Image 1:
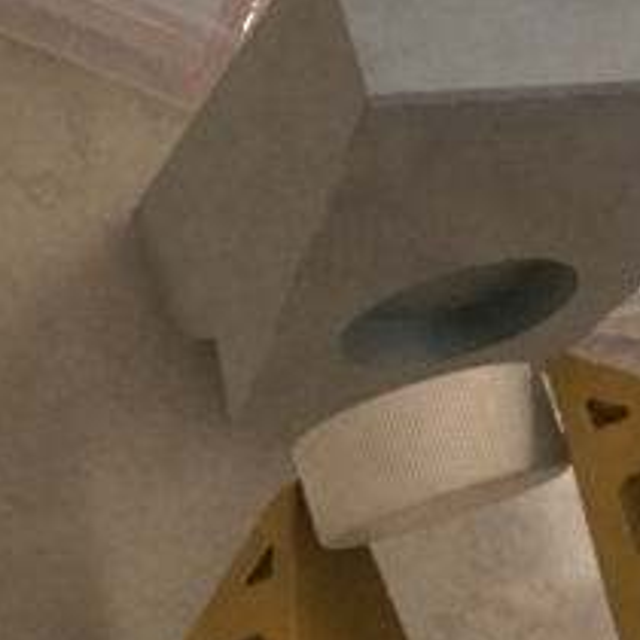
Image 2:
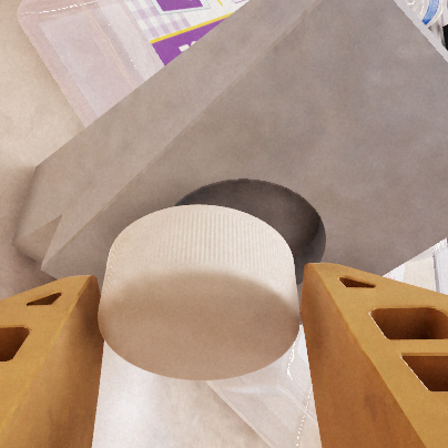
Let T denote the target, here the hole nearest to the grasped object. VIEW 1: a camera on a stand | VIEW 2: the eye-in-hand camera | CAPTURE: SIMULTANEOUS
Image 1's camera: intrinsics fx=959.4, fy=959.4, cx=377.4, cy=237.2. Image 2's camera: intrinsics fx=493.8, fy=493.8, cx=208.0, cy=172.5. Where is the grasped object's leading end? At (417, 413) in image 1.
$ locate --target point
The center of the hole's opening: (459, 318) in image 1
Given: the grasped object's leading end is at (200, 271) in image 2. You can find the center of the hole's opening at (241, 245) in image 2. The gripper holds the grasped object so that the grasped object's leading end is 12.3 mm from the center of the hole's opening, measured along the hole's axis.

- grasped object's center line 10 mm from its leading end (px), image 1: (440, 483)
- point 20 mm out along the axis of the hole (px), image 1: (500, 449)
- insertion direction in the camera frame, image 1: [-0.25, -0.87, 0.43]
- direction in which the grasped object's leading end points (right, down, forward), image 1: [-0.29, -0.88, 0.37]
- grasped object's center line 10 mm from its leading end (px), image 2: (199, 315)
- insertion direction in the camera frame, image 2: [0.03, -0.58, 0.81]
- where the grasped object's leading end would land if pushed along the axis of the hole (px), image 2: (203, 228)
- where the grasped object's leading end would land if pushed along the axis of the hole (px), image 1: (395, 332)

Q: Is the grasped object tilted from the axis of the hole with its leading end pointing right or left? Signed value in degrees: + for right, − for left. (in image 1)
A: -2

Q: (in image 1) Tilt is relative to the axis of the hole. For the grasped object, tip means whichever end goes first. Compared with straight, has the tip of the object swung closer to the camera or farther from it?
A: closer

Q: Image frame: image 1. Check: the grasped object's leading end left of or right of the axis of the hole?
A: left

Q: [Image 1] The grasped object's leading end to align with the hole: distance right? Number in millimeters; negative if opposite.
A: +9.6

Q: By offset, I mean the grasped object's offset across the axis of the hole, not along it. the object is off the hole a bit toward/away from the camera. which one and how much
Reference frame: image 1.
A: toward, 1.9 mm

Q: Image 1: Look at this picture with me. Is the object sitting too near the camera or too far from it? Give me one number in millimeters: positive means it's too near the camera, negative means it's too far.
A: +1.9 mm
